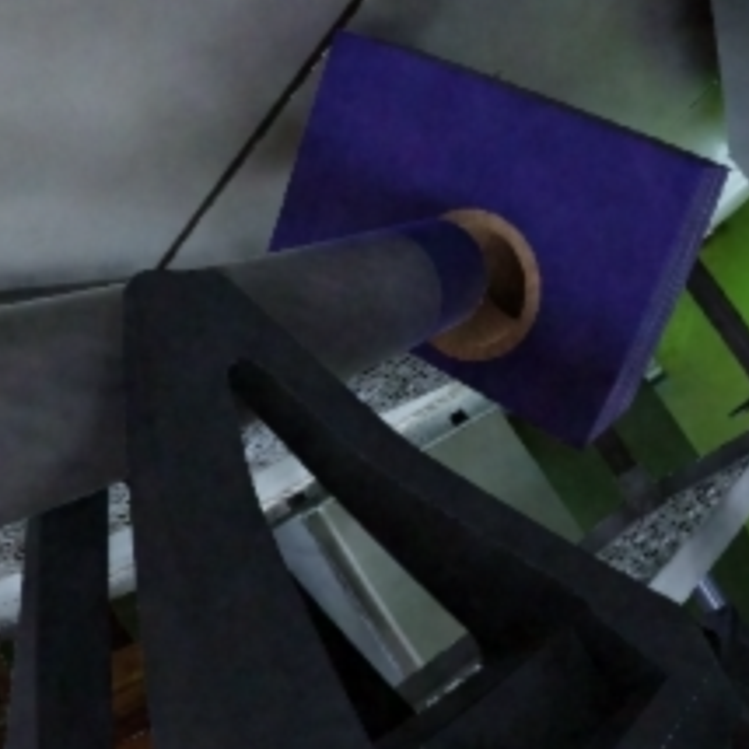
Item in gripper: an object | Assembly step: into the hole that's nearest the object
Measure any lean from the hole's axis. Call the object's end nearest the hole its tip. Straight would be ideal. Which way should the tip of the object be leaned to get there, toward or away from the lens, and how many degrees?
Toward the lens, 1.7°
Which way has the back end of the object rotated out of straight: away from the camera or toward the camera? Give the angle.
Toward the camera, 1.7°
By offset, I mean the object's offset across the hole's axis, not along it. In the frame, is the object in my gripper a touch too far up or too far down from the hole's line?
up
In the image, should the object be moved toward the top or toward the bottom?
Bottom
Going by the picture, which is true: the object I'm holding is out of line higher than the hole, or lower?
higher
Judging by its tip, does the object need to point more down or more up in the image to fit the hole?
down
